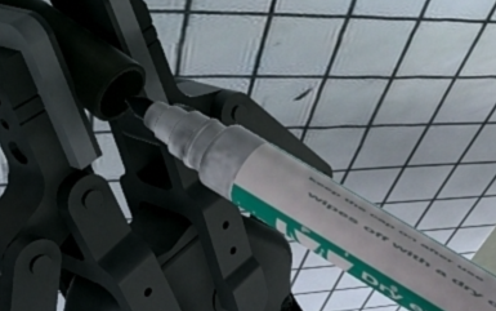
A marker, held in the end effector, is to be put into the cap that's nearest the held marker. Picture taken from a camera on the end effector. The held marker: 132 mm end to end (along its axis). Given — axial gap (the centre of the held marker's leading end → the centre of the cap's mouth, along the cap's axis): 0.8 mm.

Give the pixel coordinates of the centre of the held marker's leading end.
(127, 97)

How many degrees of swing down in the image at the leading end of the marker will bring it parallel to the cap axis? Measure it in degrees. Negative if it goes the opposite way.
-4

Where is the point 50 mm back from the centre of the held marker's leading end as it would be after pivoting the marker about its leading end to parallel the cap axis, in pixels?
(291, 216)

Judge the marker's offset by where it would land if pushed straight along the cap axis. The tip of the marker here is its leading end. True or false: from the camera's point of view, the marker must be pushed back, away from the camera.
False

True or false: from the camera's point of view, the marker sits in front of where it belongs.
False

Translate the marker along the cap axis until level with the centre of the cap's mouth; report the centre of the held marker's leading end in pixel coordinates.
(124, 96)

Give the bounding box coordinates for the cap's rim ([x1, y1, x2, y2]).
[100, 70, 142, 116]

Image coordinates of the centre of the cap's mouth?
(122, 93)
